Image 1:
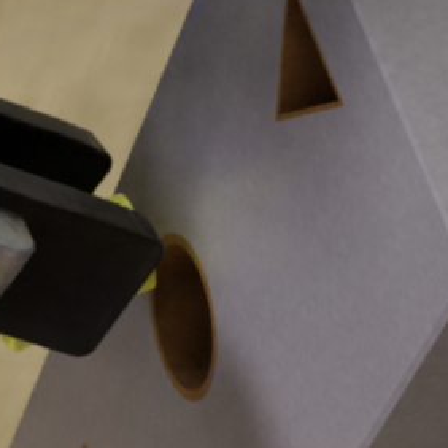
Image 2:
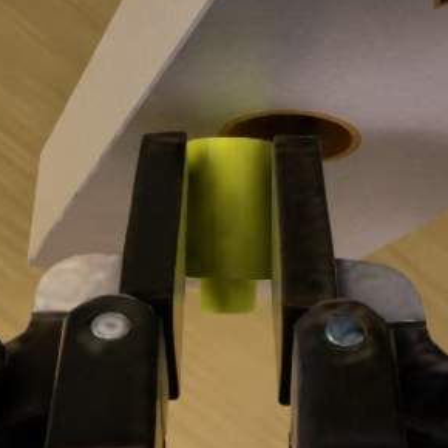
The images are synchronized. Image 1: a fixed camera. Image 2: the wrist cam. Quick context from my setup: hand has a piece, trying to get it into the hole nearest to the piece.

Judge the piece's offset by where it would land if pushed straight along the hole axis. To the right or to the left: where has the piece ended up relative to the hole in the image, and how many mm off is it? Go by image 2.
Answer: To the left, 9.9 mm
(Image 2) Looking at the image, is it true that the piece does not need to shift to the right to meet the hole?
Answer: No
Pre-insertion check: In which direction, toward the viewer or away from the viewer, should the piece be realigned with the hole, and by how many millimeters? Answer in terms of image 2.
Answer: Away from the viewer, 7.5 mm
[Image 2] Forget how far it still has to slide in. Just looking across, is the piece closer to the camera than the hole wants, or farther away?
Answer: closer
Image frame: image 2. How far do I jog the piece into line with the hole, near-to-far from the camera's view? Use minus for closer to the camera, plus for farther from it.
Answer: +7.5 mm
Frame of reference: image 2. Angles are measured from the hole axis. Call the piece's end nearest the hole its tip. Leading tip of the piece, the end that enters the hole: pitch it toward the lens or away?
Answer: Away
